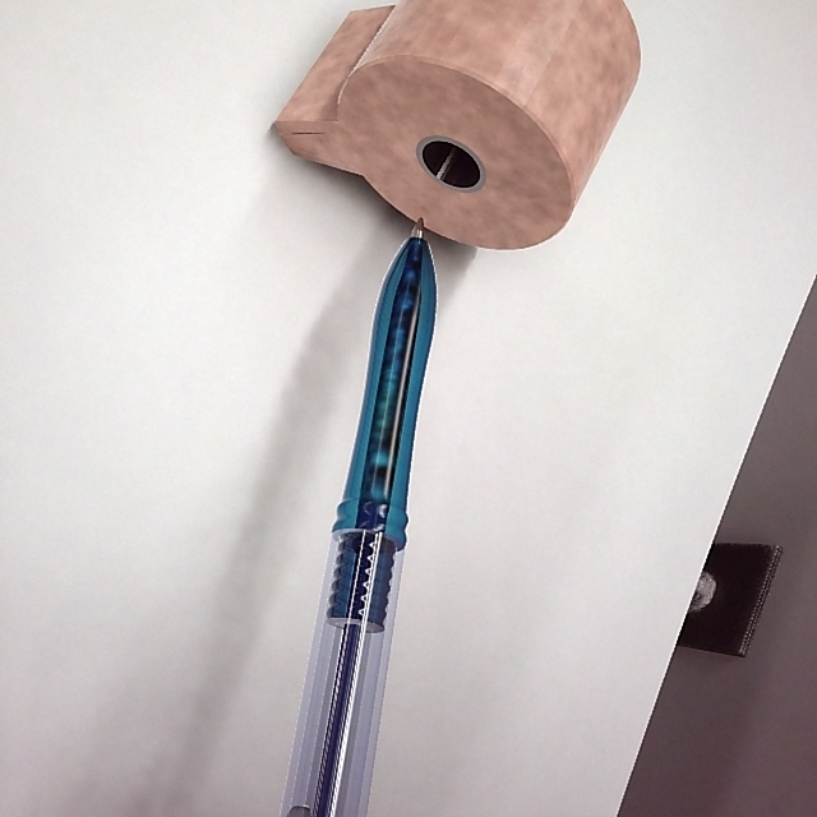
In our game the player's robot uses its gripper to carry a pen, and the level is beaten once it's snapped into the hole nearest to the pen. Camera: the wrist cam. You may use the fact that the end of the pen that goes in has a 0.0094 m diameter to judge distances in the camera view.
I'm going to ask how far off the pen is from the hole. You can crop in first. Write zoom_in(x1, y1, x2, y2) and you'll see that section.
zoom_in(260, 50, 570, 360)
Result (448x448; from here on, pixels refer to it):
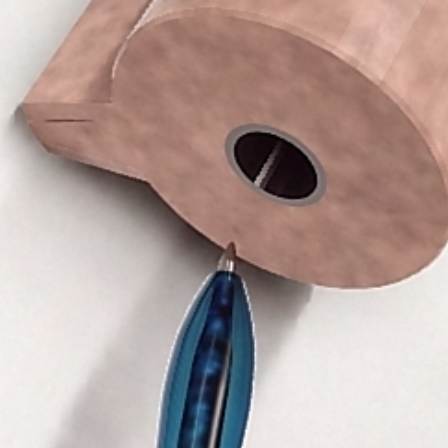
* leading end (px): (232, 242)
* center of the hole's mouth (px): (275, 166)
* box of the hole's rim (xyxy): [233, 131, 317, 199]
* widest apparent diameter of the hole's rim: 93 px
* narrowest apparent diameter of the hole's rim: 55 px
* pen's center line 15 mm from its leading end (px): (214, 351)
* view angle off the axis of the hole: 55°
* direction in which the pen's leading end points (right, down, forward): [0.14, -0.89, 0.44]
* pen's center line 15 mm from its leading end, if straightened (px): (173, 344)
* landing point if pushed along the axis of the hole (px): (274, 168)

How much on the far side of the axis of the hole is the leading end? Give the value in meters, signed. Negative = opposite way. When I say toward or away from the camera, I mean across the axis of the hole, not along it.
0.0003

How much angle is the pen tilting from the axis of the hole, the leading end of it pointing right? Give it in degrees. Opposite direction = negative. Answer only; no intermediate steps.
-16

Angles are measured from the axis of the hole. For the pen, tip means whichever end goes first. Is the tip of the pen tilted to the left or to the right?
The tip is tilted to the left.

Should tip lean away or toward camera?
toward

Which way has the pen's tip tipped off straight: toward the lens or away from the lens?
Away from the lens, by 9°.
